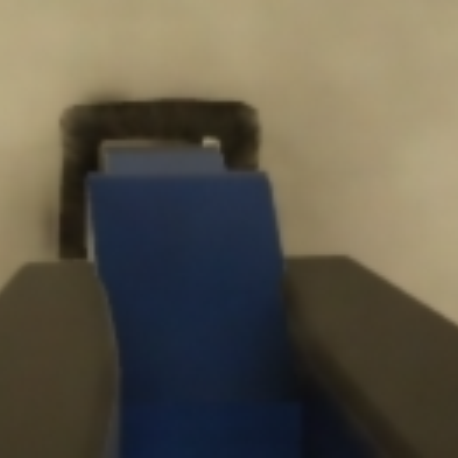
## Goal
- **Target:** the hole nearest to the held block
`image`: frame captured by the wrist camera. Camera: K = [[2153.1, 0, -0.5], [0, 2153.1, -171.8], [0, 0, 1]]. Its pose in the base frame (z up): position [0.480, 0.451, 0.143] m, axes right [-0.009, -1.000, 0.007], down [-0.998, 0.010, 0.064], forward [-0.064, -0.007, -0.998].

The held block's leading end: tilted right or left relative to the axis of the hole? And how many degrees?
1° right

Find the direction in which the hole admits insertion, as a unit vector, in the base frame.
[0.00, 0.00, -1.00]

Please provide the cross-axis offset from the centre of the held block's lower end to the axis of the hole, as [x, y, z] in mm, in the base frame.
[-1.8, -0.5, 0.0]

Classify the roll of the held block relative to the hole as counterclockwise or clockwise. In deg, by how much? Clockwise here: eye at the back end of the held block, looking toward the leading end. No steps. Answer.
0°

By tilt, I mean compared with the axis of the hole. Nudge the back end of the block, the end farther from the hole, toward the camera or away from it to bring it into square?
Toward the camera

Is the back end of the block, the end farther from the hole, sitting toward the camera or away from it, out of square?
Away from it

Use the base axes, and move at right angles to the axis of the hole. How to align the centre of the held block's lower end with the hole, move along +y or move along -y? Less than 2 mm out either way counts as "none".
none

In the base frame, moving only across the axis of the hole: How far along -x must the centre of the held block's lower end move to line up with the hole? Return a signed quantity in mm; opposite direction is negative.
1.8

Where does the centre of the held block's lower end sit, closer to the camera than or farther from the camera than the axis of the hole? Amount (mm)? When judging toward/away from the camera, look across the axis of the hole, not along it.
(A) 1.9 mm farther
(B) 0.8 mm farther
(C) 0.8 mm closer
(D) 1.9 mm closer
D

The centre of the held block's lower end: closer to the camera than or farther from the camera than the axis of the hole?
Closer
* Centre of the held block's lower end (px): (162, 302)
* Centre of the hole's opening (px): (160, 296)
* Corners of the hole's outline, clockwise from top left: (97, 138), (221, 137), (222, 452), (99, 454)
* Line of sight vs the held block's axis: 20°
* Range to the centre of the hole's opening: 13.4 cm
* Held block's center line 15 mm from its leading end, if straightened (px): (186, 387)
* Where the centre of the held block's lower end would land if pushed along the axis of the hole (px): (151, 267)
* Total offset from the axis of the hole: 1.9 mm
